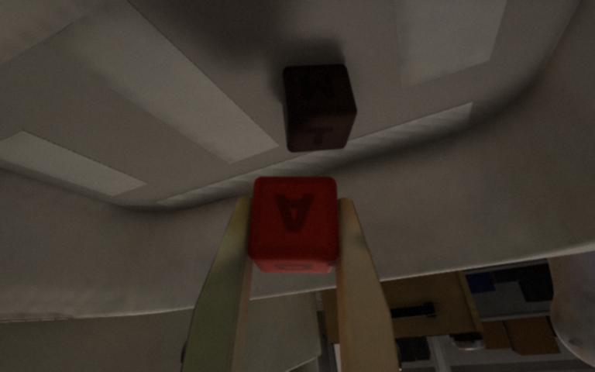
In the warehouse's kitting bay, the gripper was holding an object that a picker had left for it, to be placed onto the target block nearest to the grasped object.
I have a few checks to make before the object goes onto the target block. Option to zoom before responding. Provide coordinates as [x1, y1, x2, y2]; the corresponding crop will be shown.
[170, 50, 400, 280]
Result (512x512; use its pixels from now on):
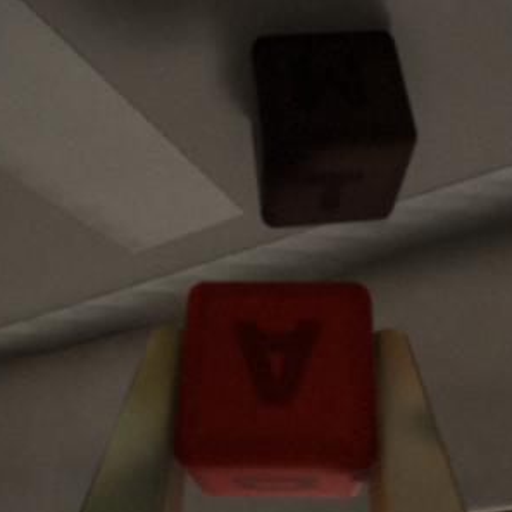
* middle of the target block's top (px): [335, 191]
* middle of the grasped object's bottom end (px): [281, 314]
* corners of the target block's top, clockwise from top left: [268, 152], [418, 142], [389, 223], [266, 232]
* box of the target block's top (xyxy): [266, 142, 418, 232]
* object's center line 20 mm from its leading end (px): [279, 408]
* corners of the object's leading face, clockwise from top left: [190, 276], [368, 277], [355, 345], [212, 344]
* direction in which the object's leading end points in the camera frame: [0.02, -0.90, 0.44]
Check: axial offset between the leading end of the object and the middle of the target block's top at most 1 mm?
no
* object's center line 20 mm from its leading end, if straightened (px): [292, 408]
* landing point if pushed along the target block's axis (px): [266, 187]
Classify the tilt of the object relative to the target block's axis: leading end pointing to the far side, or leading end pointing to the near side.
far side
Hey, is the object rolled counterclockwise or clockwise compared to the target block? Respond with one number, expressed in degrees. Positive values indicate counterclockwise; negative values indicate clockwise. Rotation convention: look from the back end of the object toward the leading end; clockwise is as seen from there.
3.7
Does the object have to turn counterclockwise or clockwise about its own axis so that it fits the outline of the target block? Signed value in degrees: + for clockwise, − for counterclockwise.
3.7
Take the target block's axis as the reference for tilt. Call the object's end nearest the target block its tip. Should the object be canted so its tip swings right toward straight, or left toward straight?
Left
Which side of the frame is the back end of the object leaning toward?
Left
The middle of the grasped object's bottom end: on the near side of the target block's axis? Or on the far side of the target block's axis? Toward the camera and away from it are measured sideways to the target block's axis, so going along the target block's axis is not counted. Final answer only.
near side
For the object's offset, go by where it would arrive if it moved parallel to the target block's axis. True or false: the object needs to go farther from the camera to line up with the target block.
True
